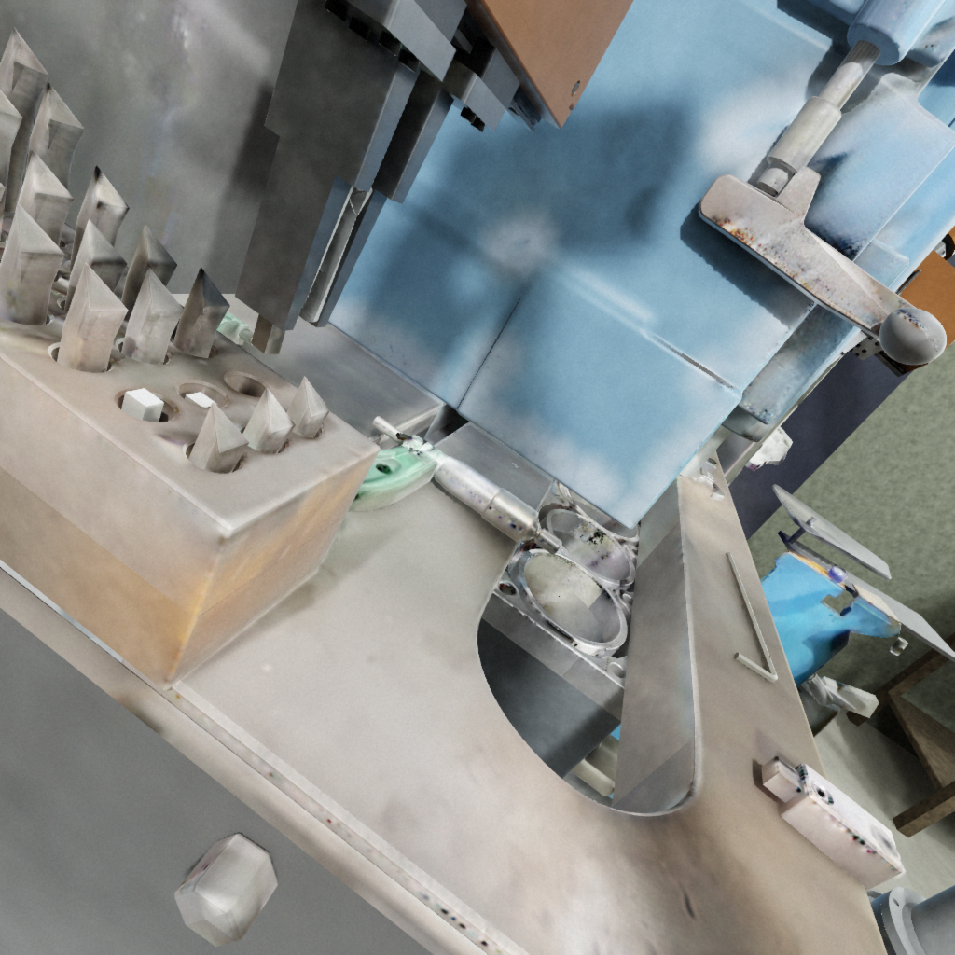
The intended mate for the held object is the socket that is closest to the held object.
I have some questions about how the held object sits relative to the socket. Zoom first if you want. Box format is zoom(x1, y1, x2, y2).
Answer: zoom(190, 310, 310, 430)
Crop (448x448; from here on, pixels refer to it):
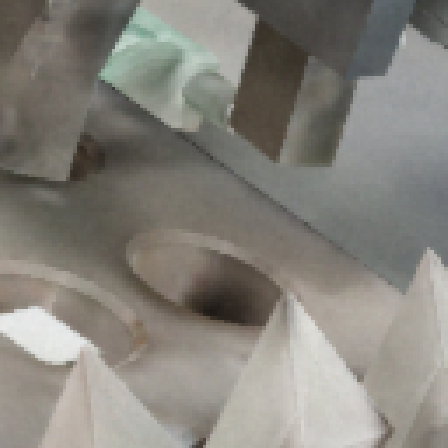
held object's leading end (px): (285, 146)
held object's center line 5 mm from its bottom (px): (303, 86)
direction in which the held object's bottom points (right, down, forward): [-0.43, 0.80, 0.42]
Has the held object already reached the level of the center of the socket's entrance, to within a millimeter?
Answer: no
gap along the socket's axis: 12.0 mm
